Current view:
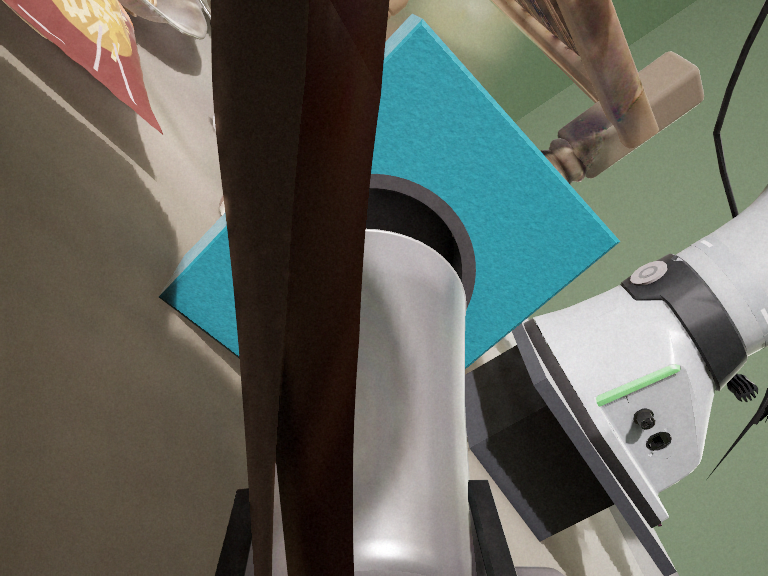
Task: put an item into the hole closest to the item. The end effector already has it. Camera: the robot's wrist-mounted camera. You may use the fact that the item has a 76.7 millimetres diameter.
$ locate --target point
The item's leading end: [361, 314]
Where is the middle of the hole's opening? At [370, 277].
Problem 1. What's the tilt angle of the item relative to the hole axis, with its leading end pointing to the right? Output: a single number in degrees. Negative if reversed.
0
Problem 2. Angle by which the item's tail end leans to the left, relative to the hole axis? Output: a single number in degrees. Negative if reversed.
0
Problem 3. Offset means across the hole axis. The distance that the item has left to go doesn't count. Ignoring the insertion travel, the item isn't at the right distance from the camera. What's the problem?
It's too close to the camera.
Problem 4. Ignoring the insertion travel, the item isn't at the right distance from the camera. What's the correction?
Move it farther from the camera.
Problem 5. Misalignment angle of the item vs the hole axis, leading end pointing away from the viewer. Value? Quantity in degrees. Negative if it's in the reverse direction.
-15
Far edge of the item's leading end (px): [364, 383]
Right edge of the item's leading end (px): [465, 310]
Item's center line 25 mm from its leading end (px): [362, 364]
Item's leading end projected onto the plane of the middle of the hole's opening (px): [360, 270]
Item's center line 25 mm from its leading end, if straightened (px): [362, 349]
